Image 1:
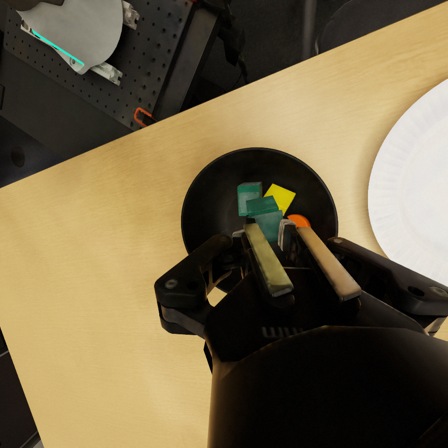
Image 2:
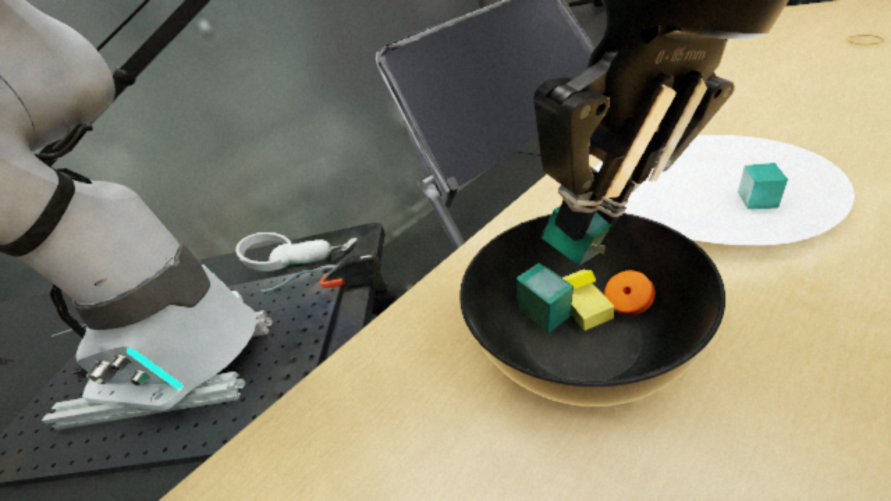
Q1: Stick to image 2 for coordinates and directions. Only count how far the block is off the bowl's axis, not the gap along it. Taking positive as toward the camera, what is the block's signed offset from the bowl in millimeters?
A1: -23 mm

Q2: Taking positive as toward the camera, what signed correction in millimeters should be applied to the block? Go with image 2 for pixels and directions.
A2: +23 mm

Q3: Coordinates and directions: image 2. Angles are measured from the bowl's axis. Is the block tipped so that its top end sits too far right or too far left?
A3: right

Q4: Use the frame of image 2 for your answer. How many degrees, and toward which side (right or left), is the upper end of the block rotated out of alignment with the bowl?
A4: 24° to the right

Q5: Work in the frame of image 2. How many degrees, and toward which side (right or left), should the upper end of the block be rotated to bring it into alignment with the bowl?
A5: 24° to the left

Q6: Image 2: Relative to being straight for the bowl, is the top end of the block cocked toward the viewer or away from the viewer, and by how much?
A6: Toward the viewer, 5°

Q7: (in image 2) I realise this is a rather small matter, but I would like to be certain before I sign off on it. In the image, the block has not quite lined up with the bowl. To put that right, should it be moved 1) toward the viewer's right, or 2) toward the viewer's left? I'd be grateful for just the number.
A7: 1
